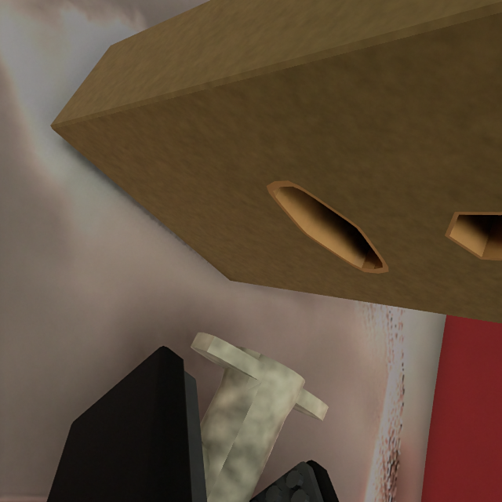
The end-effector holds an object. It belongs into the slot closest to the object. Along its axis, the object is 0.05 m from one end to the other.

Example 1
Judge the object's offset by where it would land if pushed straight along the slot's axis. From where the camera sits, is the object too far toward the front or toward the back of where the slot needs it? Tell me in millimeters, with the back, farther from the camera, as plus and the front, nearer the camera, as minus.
-6.9 mm

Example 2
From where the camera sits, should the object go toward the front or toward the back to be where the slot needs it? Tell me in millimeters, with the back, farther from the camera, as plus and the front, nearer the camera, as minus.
+6.9 mm

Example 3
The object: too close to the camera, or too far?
Too close
